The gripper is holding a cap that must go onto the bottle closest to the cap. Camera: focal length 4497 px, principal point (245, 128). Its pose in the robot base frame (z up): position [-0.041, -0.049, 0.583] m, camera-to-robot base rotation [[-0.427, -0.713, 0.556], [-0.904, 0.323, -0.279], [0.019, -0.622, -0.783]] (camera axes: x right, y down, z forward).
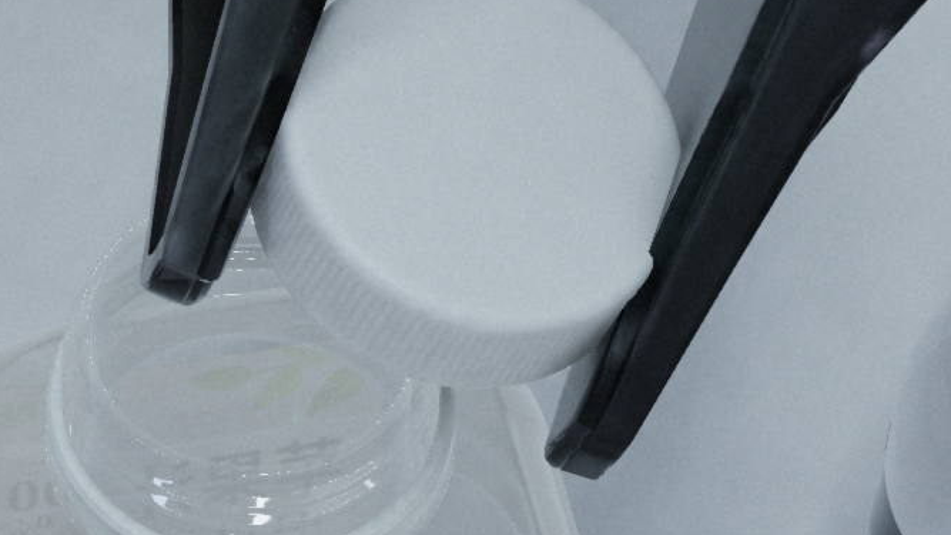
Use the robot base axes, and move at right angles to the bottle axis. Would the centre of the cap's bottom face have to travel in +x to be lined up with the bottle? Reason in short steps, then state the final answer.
Move right ≈ -17.9 mm, along [-0.48, -0.88, 0.00]
Move away from the camera ≈ -0.8 mm, along [0.88, -0.48, 0.00]
x: -17.9 × -0.48 + -0.8 × 0.88 = 7.9 mm
Final answer: yes

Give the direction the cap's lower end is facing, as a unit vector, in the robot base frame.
[0.24, 0.14, -0.96]

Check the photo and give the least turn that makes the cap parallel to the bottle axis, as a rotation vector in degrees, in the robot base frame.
[-8, 14, 0]

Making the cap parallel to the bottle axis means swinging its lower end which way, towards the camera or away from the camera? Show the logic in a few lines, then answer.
Lower end at (448, 200)
10 mm back along its center line: (479, 150)
If it were straight, that would be at (454, 133)
The difference has a component of 12.2 px towards the camera
At about 8.52 px/mm, that's 12.2 / 8.52 = 1.4 mm
Its tail end leans asin(1.4 / 10) = 8° that way, so its lower end points away from the camera
Final answer: towards

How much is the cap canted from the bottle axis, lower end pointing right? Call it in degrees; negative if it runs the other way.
-14

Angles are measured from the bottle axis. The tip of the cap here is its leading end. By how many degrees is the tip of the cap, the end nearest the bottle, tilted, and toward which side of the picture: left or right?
14° to the left

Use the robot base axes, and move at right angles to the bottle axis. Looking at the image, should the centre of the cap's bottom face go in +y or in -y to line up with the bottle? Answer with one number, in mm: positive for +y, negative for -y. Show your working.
Move right ≈ -17.9 mm, along [-0.48, -0.88, 0.00]
Move away from the camera ≈ -0.8 mm, along [0.88, -0.48, 0.00]
y: -17.9 × -0.88 + -0.8 × -0.48 = 16.1 mm
Final answer: 16.1

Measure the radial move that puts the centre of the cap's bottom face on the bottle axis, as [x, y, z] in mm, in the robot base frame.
[7.9, 16.1, 0.0]

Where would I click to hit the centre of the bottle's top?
(252, 328)

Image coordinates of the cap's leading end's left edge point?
(246, 162)

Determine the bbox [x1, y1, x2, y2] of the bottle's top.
[73, 187, 431, 477]

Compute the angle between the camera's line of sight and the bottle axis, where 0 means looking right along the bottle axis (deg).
36

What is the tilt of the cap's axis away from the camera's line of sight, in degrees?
33

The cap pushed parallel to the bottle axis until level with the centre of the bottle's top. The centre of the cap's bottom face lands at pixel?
(436, 333)

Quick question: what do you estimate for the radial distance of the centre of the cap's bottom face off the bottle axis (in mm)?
17.9
